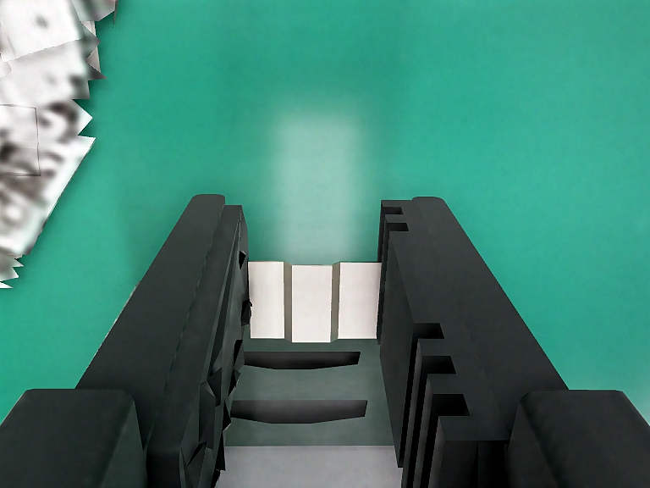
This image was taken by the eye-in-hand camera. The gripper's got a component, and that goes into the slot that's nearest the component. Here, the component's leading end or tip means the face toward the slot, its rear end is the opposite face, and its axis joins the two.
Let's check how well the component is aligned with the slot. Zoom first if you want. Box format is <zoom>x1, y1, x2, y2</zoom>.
<zoom>120, 148, 460, 488</zoom>
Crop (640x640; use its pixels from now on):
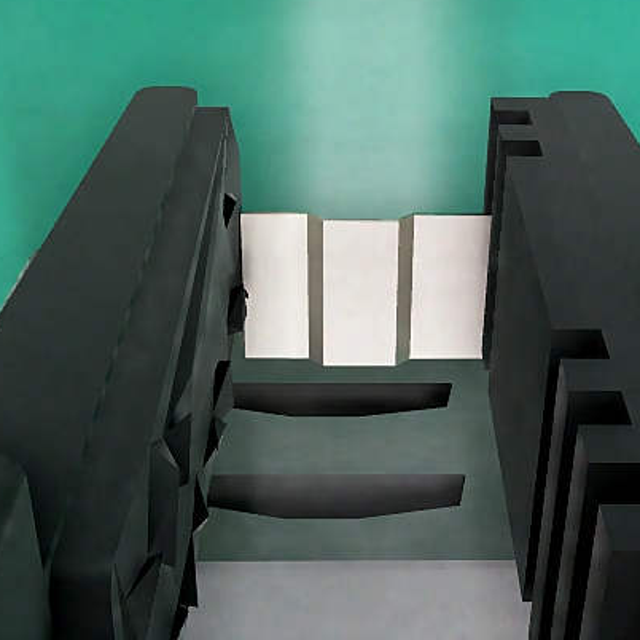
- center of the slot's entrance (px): (334, 496)
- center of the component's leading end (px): (370, 353)
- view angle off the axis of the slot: 51°
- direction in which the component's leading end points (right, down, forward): [-0.02, 0.92, 0.38]
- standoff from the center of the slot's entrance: 12.0 mm
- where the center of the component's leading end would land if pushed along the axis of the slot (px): (368, 501)
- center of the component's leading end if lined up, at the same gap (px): (334, 349)
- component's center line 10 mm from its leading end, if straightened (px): (372, 214)
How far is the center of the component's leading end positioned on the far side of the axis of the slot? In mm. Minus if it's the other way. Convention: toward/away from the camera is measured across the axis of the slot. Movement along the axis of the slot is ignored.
-0.5
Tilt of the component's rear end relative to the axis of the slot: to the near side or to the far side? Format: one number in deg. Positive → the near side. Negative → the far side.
-1
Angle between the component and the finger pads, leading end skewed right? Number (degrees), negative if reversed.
0
